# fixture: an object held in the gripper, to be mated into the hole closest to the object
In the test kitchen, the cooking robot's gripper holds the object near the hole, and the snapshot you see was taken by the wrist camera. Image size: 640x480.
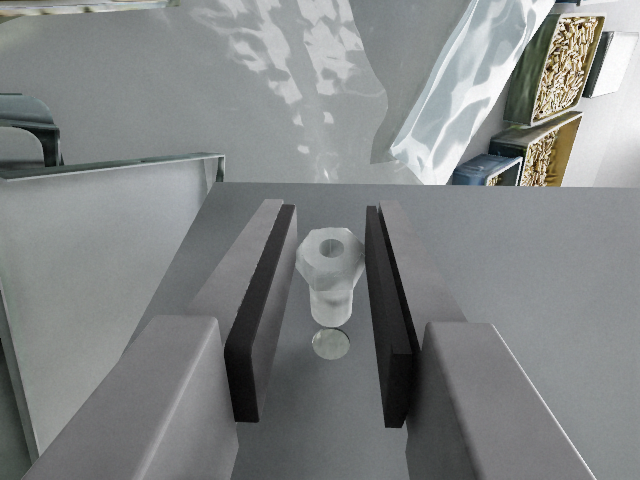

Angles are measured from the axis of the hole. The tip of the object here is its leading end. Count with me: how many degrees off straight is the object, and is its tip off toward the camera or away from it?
6 degrees, away from the camera.
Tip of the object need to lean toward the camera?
Yes
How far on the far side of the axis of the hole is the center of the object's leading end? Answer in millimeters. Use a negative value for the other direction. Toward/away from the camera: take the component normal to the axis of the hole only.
-0.2
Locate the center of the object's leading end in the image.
(331, 310)
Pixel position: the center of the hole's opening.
(331, 342)
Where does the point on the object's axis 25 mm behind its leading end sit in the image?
(331, 248)
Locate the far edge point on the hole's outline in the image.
(331, 327)
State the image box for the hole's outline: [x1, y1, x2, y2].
[312, 327, 349, 359]
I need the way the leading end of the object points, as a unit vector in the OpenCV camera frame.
[0.02, 0.70, 0.71]
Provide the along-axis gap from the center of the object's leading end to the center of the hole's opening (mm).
15.3 mm
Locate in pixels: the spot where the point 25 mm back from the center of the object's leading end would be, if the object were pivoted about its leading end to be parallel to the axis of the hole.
(331, 240)
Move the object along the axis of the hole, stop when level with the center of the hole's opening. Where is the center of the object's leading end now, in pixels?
(331, 343)
